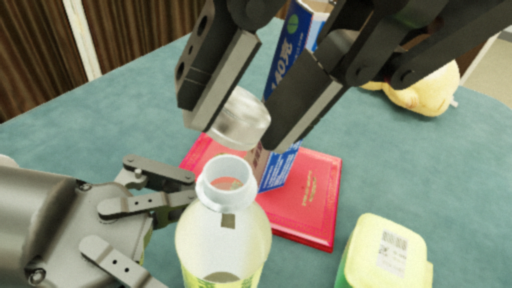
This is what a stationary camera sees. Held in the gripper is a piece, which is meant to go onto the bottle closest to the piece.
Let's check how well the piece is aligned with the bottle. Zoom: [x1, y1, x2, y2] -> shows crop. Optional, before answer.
[110, 90, 270, 250]
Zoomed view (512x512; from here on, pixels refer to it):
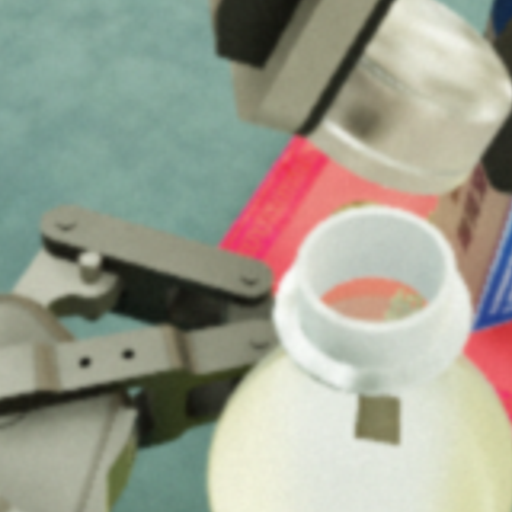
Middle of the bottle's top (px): [376, 263]
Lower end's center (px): [373, 115]
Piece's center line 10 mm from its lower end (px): [412, 54]
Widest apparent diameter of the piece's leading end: 226 px
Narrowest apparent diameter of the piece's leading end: 112 px
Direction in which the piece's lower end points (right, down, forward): [-0.52, 0.70, 0.49]
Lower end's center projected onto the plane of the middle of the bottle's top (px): [363, 287]
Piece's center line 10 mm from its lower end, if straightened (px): [377, 51]
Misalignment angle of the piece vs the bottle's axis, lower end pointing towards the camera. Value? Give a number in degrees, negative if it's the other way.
9
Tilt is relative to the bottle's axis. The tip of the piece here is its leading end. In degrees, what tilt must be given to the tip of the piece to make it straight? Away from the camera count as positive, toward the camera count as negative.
+9°
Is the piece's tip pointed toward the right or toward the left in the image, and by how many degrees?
Toward the left, 25°
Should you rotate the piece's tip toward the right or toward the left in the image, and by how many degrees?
Toward the right, 25°
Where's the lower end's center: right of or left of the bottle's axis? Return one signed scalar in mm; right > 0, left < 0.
-1.8
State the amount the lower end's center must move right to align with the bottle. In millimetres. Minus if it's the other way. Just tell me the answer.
1.8
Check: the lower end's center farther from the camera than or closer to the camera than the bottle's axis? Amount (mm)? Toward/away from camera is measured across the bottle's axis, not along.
Closer, 4.7 mm
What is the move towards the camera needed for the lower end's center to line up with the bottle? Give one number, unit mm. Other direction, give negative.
-4.7
